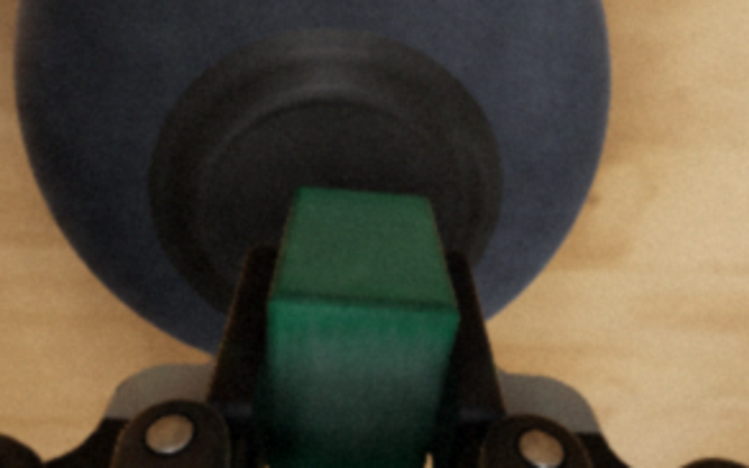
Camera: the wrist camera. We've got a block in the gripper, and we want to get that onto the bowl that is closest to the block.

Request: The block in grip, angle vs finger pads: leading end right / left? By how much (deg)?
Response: 0°

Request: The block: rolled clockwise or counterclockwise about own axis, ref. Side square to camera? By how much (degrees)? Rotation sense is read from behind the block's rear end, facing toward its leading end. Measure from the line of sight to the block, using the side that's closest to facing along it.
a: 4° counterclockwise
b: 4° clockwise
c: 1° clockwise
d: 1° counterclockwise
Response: b

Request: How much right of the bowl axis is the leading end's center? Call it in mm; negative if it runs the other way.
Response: 4

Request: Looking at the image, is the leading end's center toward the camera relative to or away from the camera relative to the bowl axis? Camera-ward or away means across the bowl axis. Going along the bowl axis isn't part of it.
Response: away

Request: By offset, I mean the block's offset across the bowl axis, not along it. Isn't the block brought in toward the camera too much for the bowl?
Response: No

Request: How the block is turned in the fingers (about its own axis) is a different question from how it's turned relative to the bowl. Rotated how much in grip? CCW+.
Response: -2°

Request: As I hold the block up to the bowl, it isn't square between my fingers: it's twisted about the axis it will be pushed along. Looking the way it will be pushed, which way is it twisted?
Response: Clockwise

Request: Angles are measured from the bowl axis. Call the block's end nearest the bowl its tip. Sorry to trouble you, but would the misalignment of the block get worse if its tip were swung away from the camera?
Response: Yes

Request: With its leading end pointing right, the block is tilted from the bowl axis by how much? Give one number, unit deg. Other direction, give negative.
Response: 4

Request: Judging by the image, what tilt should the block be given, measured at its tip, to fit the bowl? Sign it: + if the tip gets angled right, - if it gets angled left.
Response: -4°

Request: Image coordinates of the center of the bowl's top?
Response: [330, 221]

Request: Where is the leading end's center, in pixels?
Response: [355, 269]

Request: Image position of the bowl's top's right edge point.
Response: [476, 207]

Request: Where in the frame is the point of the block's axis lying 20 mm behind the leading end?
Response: [354, 328]

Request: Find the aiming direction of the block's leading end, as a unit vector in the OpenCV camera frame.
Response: [-0.01, -0.54, 0.84]

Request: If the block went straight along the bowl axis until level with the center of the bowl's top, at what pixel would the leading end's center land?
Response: [349, 227]

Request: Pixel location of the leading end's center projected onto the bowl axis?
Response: [334, 263]

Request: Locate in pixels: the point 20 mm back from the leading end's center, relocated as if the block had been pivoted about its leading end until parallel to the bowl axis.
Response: [363, 336]

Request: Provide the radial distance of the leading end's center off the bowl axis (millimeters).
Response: 5
